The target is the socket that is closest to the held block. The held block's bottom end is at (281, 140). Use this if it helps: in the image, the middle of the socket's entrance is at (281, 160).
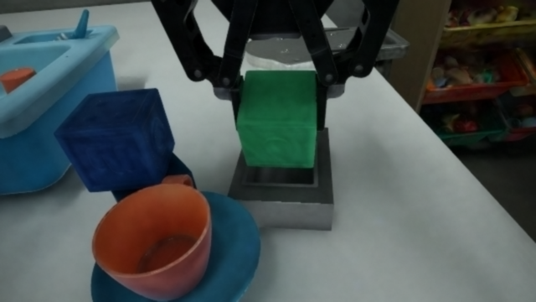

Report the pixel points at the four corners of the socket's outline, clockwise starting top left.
(255, 141), (313, 142), (313, 184), (245, 182)

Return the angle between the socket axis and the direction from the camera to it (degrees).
50

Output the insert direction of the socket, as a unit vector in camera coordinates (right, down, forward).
[0.06, 0.79, 0.62]

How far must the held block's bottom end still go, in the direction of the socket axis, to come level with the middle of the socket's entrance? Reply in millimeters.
22.1 mm

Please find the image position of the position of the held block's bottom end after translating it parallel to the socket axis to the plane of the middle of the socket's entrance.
(282, 160)

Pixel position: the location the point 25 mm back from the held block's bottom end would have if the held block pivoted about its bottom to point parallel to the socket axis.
(280, 115)

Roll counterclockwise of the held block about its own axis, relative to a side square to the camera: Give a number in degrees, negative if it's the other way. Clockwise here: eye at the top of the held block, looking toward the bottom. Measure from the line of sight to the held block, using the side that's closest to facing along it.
-7

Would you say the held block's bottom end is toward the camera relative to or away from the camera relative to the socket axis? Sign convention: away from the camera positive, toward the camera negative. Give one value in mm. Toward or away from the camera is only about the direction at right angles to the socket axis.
0.7

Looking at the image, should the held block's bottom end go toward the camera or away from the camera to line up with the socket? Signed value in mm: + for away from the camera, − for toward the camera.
-0.7

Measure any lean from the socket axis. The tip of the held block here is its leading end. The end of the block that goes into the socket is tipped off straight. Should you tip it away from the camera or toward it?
toward

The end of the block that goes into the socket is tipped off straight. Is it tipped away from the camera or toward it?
away
